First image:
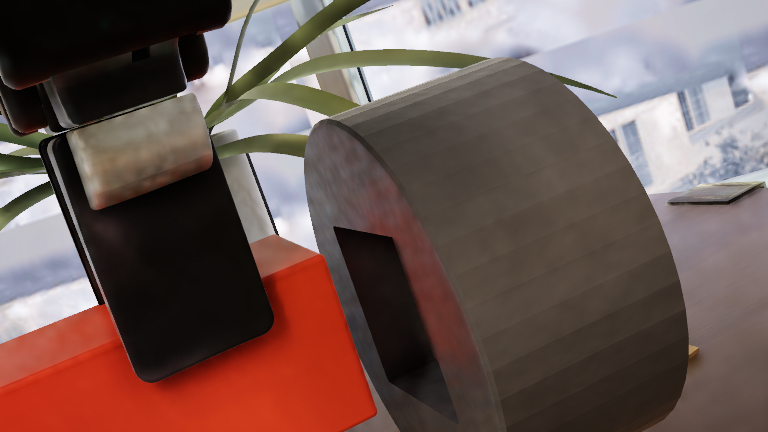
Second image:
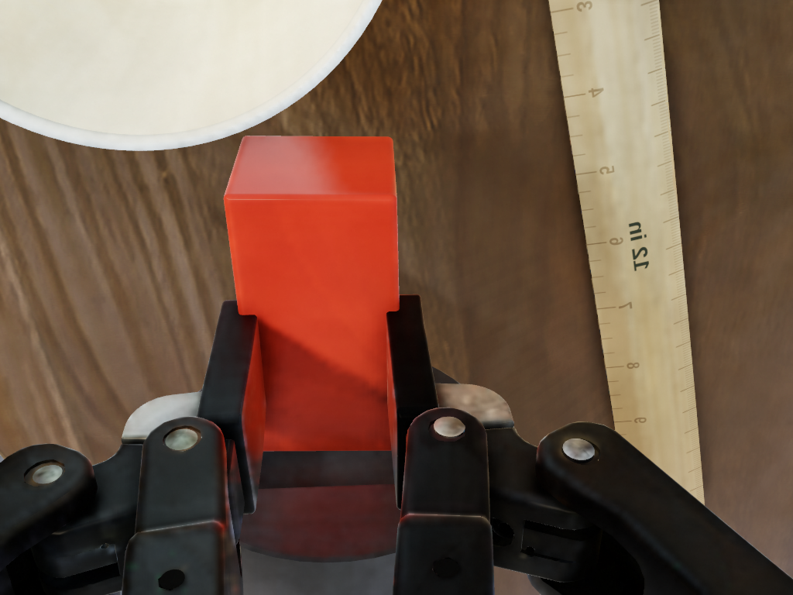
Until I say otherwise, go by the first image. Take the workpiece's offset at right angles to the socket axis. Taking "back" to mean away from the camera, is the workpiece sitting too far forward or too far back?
too far forward
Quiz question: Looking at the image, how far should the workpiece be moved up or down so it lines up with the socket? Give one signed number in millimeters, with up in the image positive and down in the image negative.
-5 mm
